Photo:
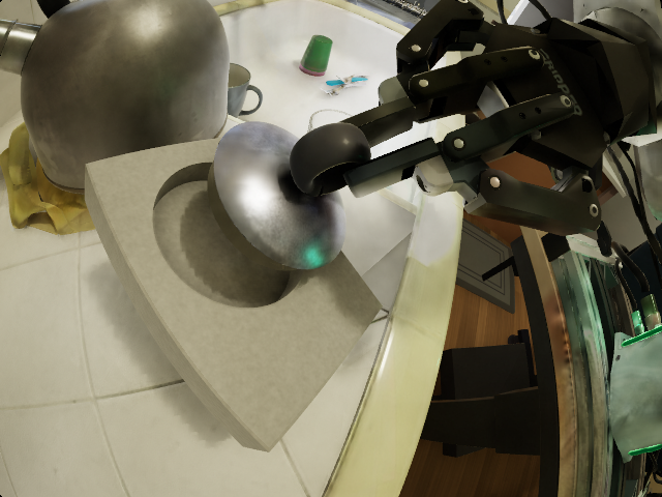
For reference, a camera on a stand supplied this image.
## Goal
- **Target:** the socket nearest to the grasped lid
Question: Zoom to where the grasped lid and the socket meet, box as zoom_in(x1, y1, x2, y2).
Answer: zoom_in(70, 100, 390, 420)
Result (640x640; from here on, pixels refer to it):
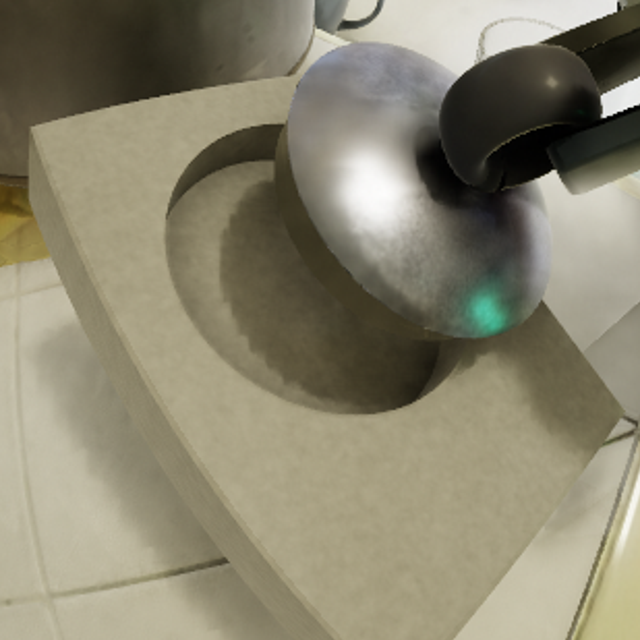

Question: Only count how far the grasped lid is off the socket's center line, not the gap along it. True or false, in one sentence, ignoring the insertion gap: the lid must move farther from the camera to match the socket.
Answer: False, it must not move farther from the camera.

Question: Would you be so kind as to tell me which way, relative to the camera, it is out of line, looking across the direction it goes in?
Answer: Away from the camera

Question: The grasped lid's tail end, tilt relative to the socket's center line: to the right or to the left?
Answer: right

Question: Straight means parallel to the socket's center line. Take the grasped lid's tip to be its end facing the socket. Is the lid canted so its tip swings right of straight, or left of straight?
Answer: Left

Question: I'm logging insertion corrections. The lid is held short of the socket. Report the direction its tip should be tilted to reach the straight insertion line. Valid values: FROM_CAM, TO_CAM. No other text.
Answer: TO_CAM

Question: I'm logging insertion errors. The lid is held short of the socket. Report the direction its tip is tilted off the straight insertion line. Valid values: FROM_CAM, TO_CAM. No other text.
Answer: FROM_CAM

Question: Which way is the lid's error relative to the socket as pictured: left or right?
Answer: Right

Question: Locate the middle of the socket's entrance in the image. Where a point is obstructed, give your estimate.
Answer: [333, 250]

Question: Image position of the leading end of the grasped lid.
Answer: [405, 202]

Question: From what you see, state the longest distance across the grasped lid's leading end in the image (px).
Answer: 284

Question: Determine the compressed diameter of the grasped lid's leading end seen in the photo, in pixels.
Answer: 197

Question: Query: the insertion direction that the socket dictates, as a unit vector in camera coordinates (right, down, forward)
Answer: [-0.63, 0.48, 0.61]

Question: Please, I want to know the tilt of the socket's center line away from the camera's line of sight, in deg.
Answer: 42

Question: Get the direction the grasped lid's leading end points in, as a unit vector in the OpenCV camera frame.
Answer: [-0.72, 0.35, 0.60]

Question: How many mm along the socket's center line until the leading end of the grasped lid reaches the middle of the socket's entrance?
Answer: 13.6 mm

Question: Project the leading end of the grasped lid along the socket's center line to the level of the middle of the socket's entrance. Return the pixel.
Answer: [378, 234]

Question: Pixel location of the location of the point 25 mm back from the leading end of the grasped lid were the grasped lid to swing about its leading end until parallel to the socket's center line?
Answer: [466, 132]

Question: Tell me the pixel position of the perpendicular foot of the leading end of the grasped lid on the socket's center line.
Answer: [358, 216]
